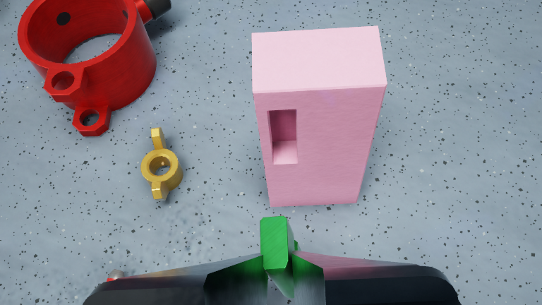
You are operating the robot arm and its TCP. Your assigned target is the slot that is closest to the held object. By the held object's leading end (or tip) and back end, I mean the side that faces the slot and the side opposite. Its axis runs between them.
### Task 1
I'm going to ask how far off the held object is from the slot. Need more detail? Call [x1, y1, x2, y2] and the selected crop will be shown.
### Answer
[170, 45, 430, 305]
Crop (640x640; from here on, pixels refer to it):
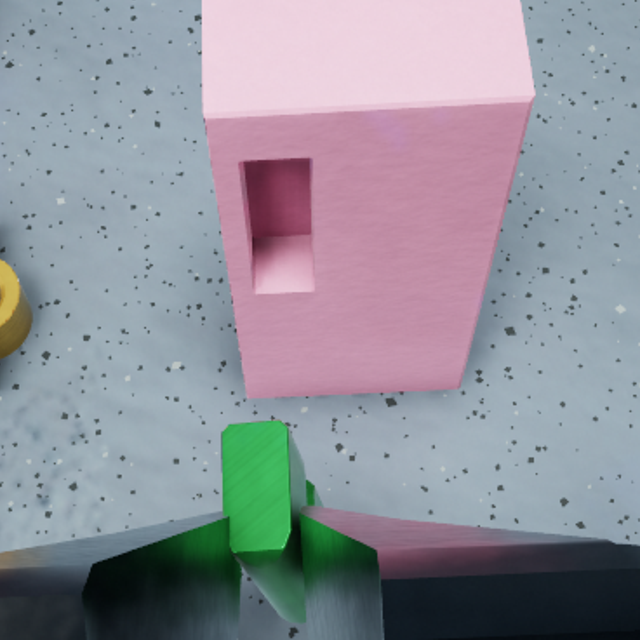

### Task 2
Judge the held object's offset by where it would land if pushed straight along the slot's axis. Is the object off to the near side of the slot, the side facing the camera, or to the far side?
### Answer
far

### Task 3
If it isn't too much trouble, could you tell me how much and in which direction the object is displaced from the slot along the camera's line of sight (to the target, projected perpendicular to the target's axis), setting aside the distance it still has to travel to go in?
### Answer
1.1 mm away from the camera

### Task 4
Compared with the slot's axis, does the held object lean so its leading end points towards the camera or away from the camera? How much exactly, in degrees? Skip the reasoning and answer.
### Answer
0 deg

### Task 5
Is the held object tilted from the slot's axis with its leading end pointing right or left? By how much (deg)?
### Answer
0 deg

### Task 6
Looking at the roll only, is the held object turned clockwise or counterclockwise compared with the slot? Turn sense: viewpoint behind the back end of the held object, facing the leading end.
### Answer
counterclockwise

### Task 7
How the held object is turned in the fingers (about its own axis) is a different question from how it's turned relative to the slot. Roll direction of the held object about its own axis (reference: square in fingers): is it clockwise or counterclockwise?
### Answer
counterclockwise
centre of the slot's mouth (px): [280, 232]
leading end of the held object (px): [278, 468]
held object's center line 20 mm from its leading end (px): [283, 592]
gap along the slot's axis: 43.3 mm
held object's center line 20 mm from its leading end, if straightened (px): [283, 592]
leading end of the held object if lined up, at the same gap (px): [290, 466]
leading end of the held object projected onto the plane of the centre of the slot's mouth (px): [269, 236]
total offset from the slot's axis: 2.3 mm
